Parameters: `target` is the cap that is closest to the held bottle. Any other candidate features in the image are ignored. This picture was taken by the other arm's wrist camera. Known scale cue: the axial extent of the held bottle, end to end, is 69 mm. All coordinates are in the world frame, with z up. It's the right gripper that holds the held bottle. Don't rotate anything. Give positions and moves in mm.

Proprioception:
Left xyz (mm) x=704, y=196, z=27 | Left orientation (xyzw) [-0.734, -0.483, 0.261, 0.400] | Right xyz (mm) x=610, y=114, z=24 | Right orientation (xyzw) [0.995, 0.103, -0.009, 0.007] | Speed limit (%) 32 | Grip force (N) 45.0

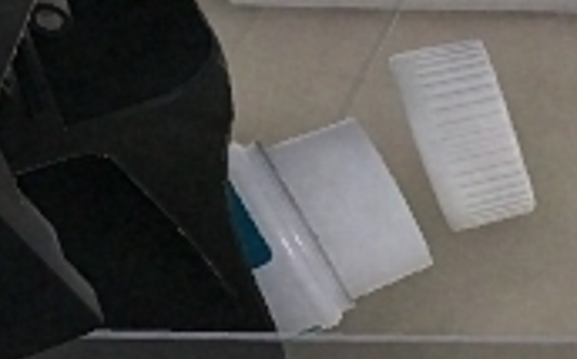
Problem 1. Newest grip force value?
45.0 N
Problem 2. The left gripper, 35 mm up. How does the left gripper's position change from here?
x=0, y=0, z=35
